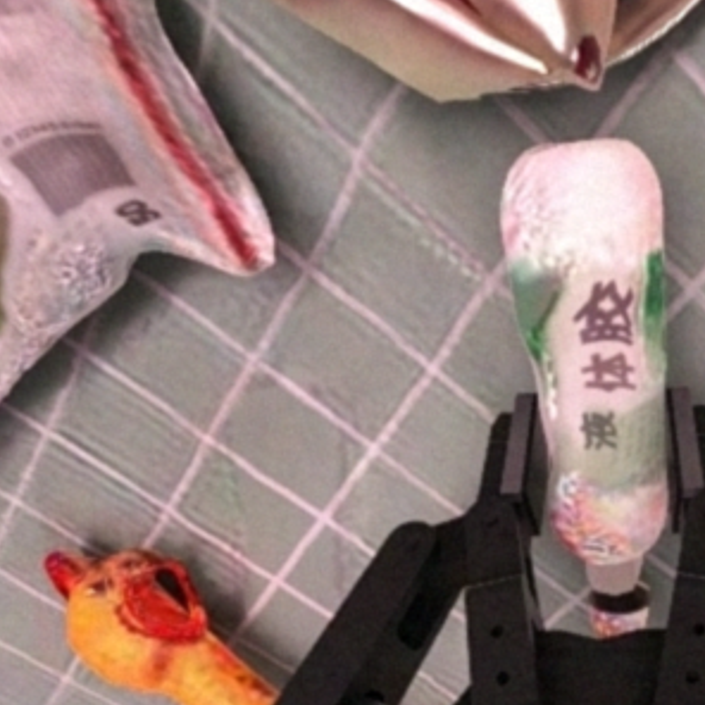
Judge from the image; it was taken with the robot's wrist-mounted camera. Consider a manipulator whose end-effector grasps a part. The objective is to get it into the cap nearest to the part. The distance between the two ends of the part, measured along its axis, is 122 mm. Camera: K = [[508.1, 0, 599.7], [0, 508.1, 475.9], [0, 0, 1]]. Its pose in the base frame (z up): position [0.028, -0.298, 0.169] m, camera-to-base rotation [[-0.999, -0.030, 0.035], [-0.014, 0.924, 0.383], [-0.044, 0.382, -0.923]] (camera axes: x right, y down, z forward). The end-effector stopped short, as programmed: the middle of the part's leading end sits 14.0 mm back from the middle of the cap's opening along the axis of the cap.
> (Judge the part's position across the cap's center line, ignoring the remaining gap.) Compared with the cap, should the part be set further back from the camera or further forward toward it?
Further back
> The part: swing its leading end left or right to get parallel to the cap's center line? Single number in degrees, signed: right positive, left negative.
-4
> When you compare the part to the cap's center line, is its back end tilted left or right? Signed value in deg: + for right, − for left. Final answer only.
-4
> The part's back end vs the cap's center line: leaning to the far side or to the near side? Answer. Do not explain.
Near side
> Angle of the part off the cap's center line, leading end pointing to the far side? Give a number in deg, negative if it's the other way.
4
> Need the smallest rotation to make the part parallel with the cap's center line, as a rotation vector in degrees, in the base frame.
[4, 0, -4]
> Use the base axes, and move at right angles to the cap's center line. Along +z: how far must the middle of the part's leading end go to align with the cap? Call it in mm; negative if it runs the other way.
-8.7
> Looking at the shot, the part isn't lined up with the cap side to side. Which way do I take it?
Right
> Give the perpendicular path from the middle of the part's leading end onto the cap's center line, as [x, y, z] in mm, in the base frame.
[-1.2, -0.2, -8.7]
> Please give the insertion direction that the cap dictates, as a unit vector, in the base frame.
[-0.04, 1.00, -0.01]
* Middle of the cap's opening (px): (620, 596)
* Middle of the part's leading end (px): (615, 577)
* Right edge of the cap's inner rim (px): (647, 596)
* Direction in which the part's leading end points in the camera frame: [0.09, 0.89, 0.45]
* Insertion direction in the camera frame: [0.02, 0.92, 0.39]
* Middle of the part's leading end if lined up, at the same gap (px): (619, 562)
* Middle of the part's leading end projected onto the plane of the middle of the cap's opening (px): (616, 611)
